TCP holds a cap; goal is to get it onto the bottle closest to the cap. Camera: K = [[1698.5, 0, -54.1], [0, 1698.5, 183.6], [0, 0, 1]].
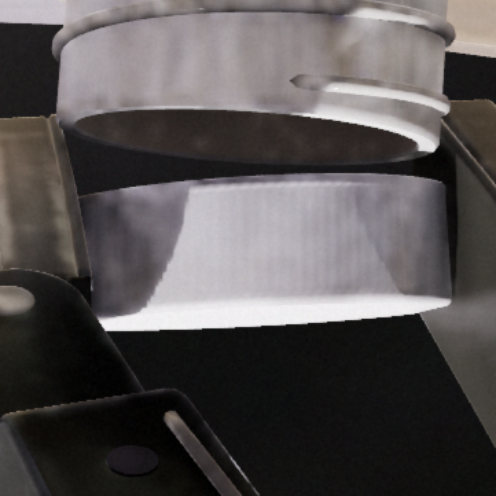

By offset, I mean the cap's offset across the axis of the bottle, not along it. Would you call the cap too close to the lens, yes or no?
No

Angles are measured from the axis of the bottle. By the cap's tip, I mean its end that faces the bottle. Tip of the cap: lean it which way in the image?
Right
